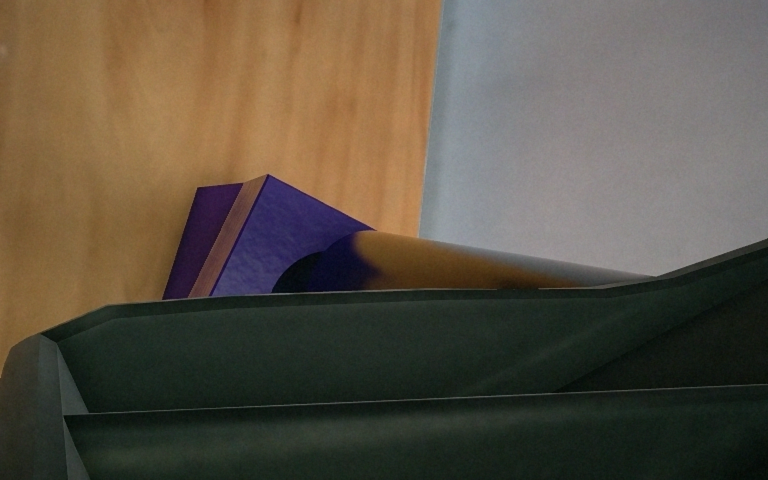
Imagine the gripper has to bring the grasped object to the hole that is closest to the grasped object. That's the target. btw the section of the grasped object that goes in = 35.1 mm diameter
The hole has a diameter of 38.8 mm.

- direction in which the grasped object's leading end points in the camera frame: [-0.33, -0.06, 0.94]
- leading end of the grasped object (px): (367, 291)
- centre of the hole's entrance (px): (331, 317)
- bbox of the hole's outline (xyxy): [265, 250, 393, 383]

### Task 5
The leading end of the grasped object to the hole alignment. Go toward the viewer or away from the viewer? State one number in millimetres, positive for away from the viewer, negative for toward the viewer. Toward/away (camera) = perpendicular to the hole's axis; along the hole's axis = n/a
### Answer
-6

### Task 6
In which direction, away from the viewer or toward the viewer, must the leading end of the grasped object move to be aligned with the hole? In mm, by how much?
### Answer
6 mm toward

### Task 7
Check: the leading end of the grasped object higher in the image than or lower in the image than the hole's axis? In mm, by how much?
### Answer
9 mm higher

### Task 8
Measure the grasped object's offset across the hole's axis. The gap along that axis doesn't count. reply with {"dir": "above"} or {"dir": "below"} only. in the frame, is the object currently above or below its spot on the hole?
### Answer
{"dir": "above"}
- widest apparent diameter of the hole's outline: 134 px
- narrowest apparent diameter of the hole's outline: 126 px
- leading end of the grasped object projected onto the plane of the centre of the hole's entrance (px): (357, 290)

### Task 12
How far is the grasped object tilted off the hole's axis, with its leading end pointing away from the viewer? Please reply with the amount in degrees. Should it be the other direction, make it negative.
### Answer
1
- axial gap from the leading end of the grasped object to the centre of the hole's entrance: 8 mm
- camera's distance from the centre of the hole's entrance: 23.0 cm
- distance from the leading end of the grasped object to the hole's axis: 11 mm
